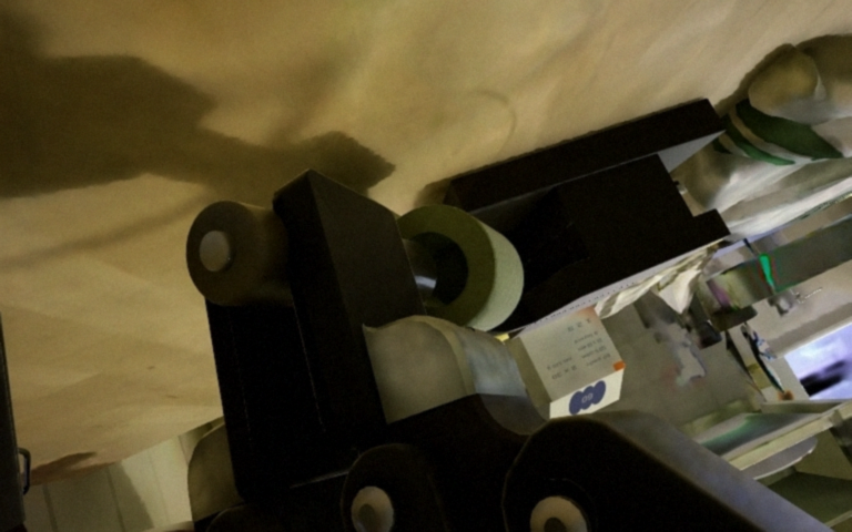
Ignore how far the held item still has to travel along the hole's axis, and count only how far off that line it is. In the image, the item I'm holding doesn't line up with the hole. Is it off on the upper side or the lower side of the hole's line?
lower
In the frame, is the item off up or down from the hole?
down
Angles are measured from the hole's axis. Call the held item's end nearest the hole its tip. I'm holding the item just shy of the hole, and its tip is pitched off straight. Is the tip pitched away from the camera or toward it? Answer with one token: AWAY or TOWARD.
TOWARD
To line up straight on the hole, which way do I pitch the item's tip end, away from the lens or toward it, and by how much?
Away from the lens, 4°
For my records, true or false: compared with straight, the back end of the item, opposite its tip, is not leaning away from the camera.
False
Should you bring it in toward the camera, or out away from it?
In toward the camera
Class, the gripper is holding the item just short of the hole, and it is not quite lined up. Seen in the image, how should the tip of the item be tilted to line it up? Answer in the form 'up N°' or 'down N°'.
down 3°
